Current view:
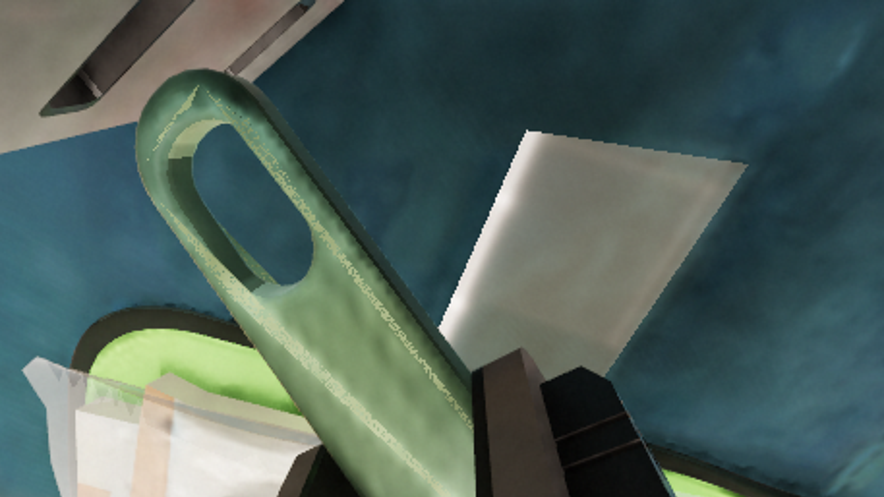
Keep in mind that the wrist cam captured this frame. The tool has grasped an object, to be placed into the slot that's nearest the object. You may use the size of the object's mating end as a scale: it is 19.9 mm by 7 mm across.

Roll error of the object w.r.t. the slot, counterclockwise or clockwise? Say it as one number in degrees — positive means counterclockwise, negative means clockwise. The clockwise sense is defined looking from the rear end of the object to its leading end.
0

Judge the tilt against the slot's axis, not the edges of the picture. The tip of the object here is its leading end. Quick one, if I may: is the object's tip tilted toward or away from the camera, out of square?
Away

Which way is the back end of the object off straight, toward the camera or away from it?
Toward the camera, by 10°.

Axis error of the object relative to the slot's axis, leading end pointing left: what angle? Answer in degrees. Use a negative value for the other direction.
-3

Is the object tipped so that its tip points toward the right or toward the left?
Its tip points toward the right.

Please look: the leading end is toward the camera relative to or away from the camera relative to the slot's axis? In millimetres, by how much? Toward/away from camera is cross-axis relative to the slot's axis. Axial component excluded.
Toward, 0.4 mm

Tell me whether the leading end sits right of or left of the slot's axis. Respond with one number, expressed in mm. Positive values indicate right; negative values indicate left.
0.7

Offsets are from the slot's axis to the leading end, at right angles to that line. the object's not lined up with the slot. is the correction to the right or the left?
to the left

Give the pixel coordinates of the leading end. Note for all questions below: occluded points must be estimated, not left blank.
(169, 89)

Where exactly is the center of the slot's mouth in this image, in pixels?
(128, 44)

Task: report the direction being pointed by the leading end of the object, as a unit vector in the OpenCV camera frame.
[-0.55, -0.81, -0.20]

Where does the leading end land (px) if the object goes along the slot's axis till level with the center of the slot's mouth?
(132, 39)
